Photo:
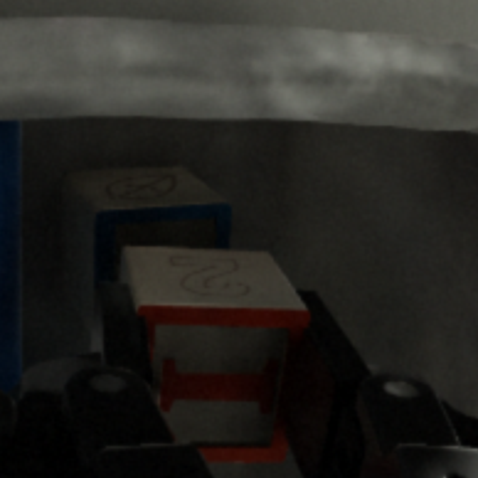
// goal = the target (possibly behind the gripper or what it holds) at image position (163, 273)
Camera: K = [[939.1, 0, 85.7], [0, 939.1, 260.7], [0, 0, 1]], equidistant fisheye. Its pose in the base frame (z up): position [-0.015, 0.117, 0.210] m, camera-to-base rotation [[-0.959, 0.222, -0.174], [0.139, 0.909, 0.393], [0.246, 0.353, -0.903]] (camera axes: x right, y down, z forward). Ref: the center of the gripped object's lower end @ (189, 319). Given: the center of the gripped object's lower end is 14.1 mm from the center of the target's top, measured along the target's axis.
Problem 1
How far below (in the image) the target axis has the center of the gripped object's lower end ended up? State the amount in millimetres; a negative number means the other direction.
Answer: 4.3
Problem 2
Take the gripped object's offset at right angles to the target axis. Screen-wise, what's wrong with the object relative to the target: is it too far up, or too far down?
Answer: It's too far down on the screen.
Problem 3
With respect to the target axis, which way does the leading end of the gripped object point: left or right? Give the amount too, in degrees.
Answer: right, 12°
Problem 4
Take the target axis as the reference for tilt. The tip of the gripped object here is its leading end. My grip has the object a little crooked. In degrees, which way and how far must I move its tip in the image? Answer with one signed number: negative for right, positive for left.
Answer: 12°
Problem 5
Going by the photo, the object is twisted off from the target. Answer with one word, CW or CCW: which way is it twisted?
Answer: CW
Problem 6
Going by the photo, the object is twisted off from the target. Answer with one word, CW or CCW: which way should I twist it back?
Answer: CCW
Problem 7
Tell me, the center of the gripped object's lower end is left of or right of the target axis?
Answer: right
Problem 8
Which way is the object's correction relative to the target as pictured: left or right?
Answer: Left
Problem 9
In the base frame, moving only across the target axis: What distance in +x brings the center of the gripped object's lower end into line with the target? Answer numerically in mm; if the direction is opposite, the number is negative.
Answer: 0.3
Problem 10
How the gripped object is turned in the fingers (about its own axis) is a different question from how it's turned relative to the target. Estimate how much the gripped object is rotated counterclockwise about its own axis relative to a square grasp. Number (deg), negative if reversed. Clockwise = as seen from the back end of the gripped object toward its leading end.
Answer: 0
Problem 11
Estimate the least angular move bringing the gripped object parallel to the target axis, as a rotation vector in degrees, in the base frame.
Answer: [-3, -11, 0]
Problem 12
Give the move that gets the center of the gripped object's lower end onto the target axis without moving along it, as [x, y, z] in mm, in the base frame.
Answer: [0.3, -4.3, 0.0]
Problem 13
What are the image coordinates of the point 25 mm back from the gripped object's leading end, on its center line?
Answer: (210, 377)
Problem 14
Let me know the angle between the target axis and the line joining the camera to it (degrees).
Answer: 29°
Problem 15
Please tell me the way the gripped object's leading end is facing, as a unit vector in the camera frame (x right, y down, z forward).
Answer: [-0.04, -0.35, 0.94]
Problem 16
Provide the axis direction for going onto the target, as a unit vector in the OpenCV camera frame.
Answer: [-0.25, -0.35, 0.90]
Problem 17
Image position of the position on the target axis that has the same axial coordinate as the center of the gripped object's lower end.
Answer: (186, 299)
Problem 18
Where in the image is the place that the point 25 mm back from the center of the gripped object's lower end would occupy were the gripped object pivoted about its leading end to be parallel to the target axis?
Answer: (238, 377)
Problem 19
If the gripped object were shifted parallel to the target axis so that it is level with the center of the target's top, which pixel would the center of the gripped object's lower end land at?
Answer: (166, 292)
